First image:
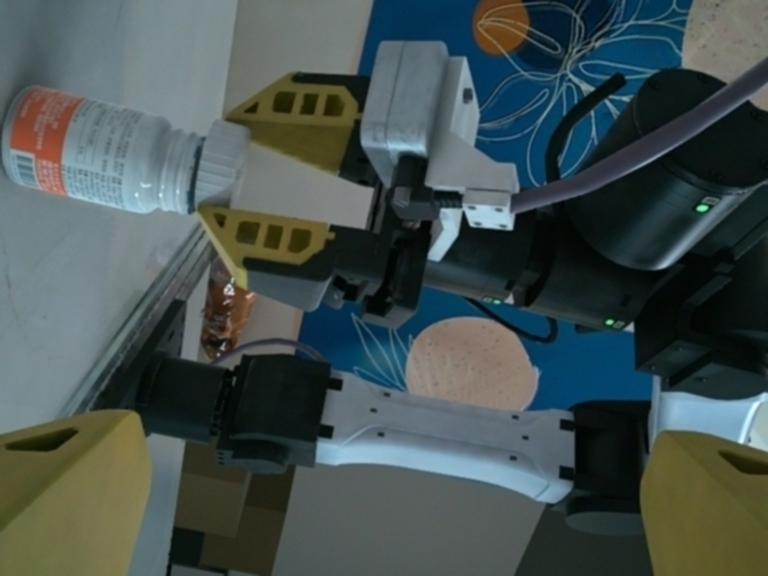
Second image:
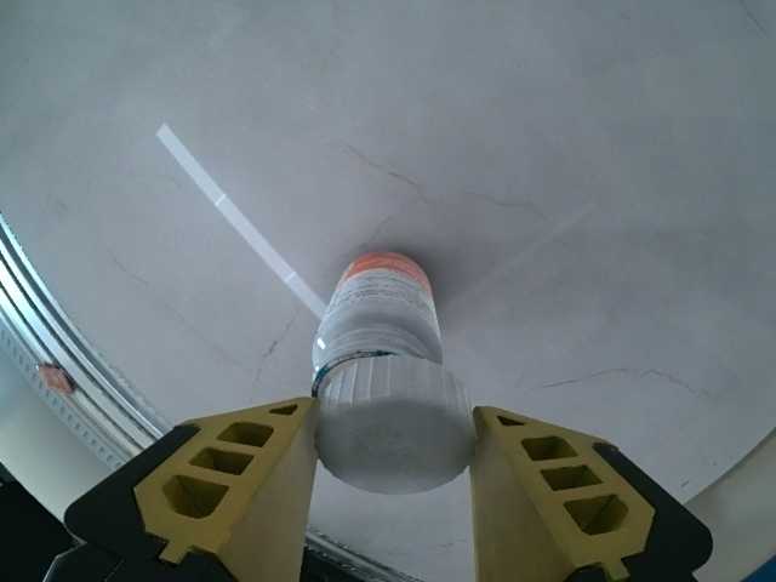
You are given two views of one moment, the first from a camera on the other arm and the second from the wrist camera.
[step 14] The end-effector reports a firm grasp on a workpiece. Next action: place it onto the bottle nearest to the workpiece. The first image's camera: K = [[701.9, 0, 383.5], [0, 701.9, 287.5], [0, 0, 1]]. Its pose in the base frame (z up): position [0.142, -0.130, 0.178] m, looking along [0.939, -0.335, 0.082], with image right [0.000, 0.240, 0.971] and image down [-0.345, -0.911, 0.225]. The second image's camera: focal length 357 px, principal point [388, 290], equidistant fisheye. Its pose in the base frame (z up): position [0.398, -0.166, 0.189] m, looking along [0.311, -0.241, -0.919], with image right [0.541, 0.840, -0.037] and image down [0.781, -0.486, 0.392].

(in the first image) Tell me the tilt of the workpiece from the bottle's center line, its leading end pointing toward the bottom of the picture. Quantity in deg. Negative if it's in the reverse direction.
0

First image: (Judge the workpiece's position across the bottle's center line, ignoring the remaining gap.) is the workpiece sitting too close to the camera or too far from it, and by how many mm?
too far from the camera, 4.6 mm

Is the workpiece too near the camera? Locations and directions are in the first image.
No

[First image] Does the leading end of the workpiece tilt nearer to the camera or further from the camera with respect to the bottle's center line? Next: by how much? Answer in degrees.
Nearer, 2°

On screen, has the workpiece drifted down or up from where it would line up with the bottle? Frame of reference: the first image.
Up

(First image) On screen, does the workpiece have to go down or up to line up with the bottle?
Down
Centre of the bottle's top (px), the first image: [200, 176]
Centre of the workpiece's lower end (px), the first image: [206, 165]
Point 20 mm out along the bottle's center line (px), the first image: [244, 186]
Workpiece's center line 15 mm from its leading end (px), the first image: [239, 173]
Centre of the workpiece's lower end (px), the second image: [396, 413]
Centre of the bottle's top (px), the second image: [372, 403]
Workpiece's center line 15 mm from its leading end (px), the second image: [395, 454]
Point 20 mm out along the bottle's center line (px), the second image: [367, 457]
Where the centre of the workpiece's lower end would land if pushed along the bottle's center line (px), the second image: [396, 411]
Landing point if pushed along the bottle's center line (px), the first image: [204, 164]
